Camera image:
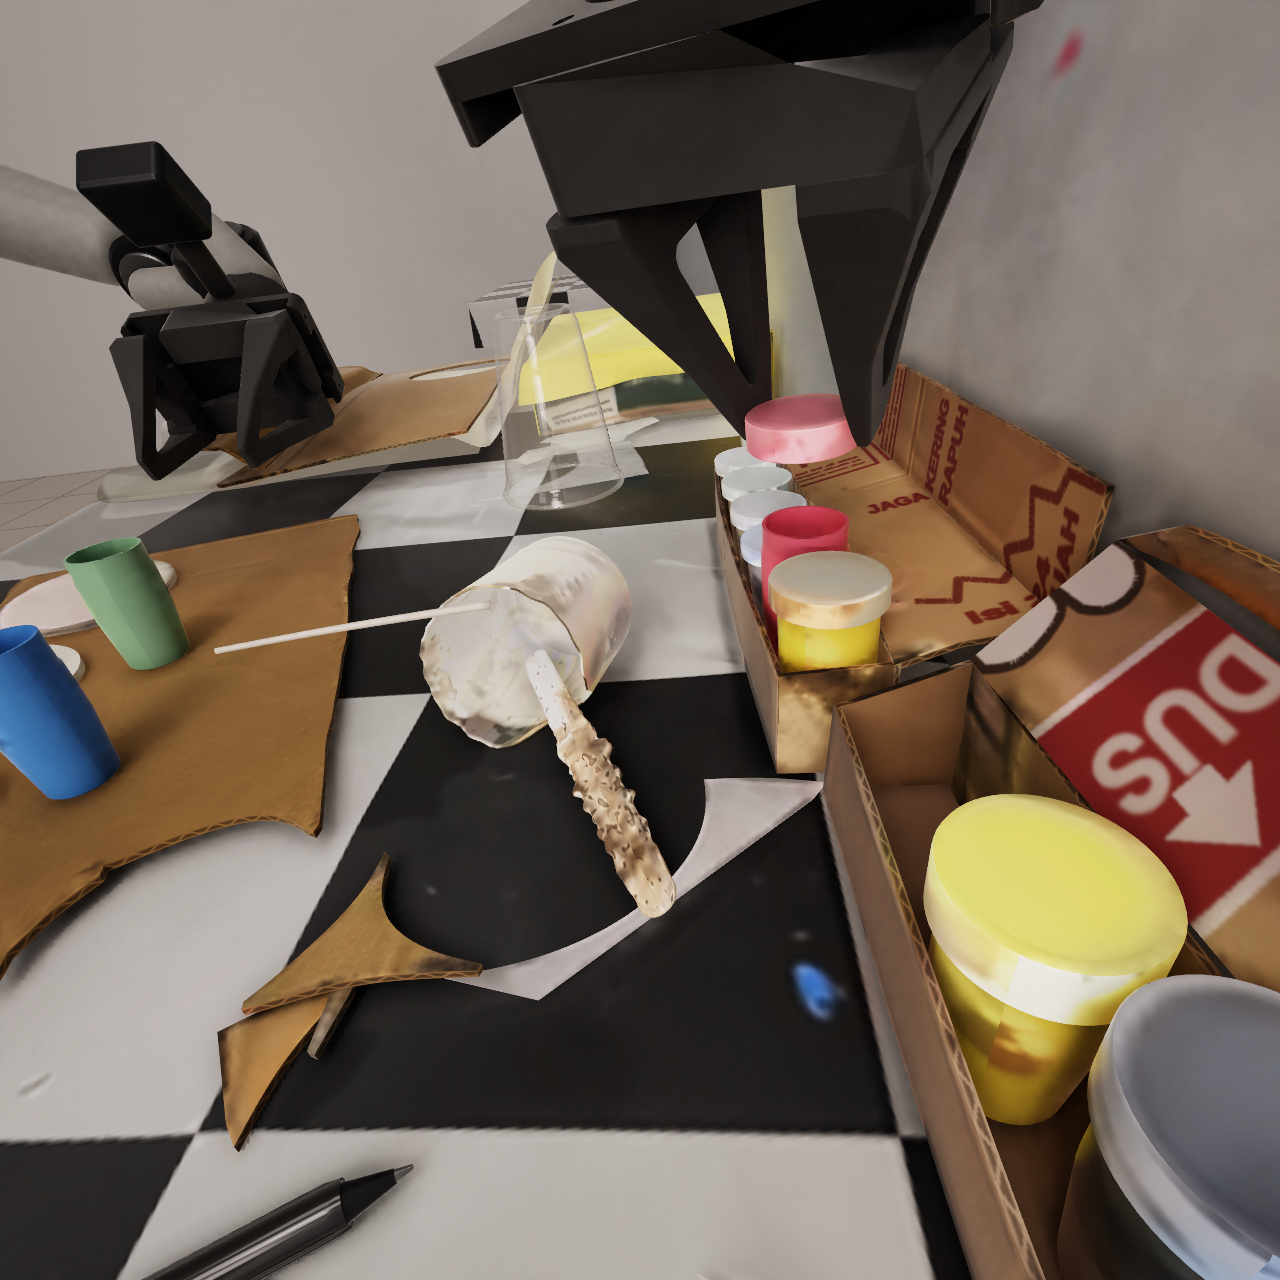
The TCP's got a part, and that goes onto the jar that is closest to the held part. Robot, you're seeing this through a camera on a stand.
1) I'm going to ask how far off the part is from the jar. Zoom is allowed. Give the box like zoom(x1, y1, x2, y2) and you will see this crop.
zoom(680, 350, 920, 590)
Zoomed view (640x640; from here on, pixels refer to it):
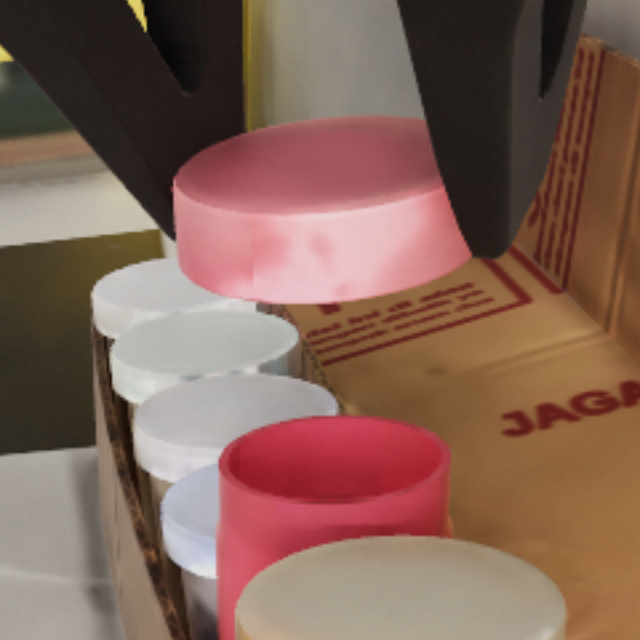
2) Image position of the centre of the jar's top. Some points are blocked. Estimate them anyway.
[333, 457]
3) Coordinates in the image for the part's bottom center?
[327, 248]
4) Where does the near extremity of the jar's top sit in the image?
[332, 505]
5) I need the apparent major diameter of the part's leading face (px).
306
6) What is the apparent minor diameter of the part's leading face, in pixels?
104
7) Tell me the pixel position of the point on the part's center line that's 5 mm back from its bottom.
[326, 199]
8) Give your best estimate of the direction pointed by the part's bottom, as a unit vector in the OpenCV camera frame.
[0.15, 0.81, 0.56]
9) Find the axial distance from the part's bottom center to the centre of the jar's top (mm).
23.9
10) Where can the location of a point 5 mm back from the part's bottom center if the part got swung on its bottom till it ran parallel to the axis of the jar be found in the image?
[328, 198]
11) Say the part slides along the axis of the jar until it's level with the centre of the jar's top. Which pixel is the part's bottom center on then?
[325, 465]
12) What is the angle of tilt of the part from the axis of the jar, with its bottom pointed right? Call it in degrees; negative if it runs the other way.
2
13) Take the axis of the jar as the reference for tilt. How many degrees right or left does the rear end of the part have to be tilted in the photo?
2° right.
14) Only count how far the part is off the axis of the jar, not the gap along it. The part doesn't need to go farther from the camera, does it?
Yes, it does.
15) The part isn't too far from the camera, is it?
No, it isn't.
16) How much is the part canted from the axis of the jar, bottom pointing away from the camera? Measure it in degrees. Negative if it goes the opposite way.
3
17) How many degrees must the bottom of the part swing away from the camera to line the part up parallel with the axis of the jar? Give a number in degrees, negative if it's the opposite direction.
-3
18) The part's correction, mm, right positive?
0.9 mm
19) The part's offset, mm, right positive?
-0.9 mm
